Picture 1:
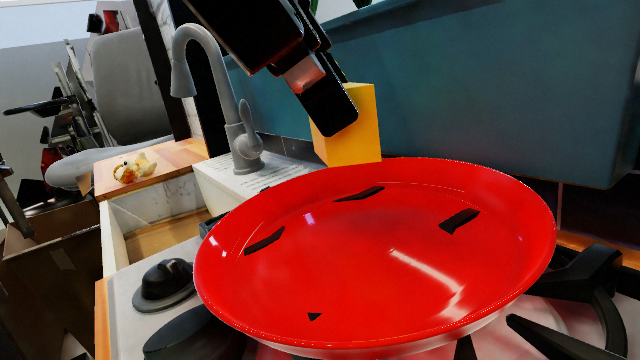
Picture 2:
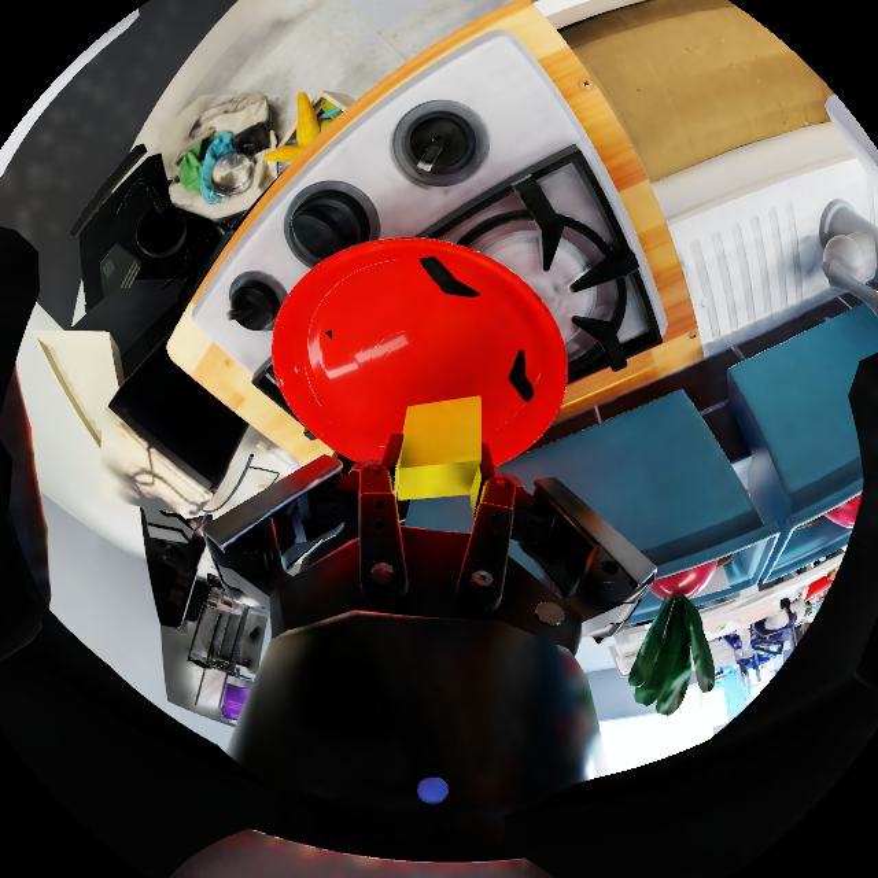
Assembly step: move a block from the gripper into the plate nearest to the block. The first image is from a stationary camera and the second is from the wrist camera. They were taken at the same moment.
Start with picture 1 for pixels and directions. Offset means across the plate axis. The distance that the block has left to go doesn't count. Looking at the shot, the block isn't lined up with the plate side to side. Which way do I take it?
Right

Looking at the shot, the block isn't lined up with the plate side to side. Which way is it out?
Left

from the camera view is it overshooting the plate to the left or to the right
to the left

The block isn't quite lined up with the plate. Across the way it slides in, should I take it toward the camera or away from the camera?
toward

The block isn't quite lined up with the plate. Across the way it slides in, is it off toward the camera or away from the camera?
away

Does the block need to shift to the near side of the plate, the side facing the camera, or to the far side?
near

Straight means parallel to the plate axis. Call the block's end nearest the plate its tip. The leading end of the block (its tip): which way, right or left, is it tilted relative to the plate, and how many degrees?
Left, 2°

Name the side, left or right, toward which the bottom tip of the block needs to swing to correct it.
right

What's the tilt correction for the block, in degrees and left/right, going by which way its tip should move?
2° right
